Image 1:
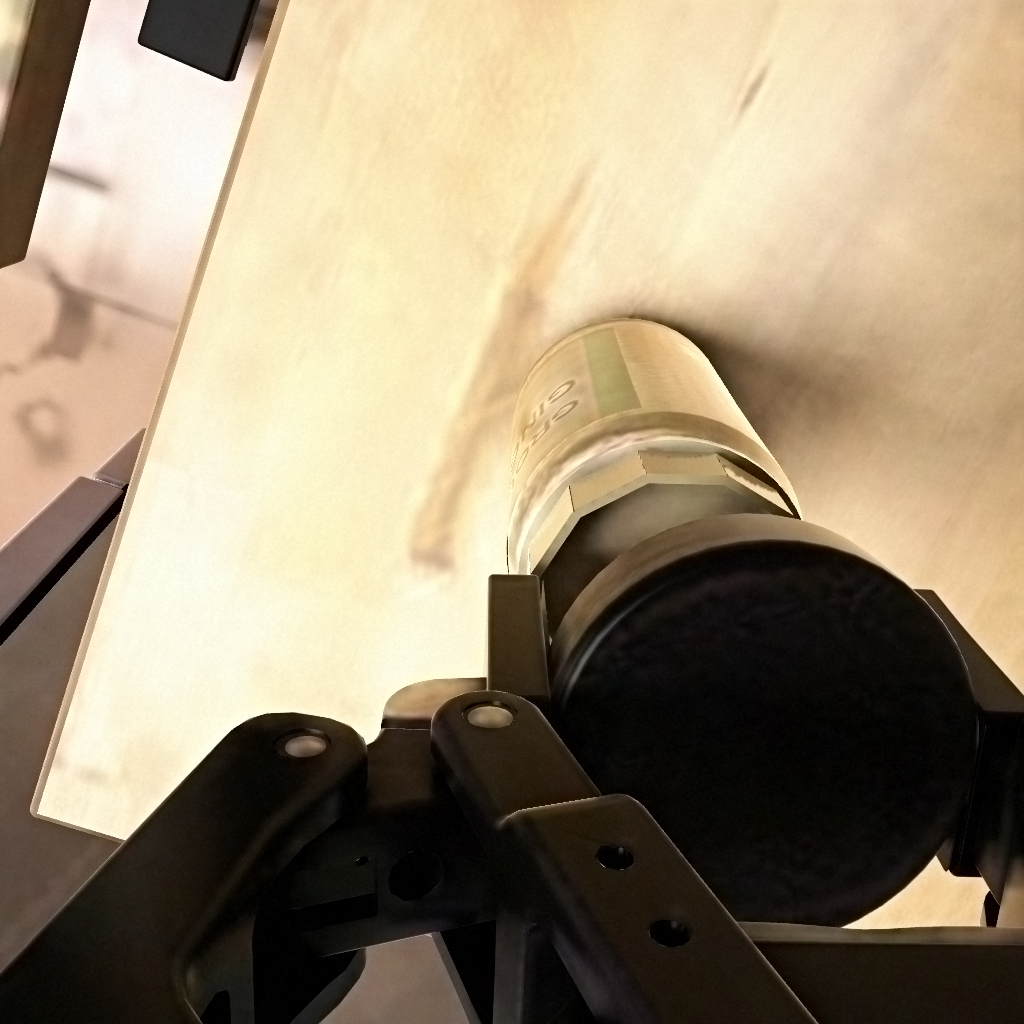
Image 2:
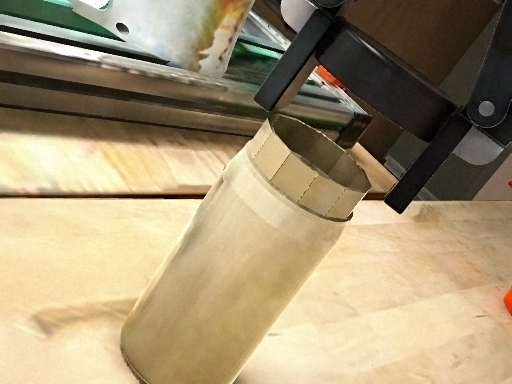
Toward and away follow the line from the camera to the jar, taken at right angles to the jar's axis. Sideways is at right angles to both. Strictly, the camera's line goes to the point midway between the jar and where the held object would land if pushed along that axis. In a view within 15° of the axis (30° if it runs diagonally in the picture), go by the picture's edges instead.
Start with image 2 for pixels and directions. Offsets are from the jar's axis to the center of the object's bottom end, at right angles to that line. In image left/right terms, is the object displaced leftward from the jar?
No
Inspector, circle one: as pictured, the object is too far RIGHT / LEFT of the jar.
Right
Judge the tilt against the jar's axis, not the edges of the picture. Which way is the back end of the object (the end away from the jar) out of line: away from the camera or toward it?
Away from the camera
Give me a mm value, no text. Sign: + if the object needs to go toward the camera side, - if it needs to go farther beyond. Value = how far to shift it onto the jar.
-0.8
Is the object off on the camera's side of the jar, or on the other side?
the camera's side
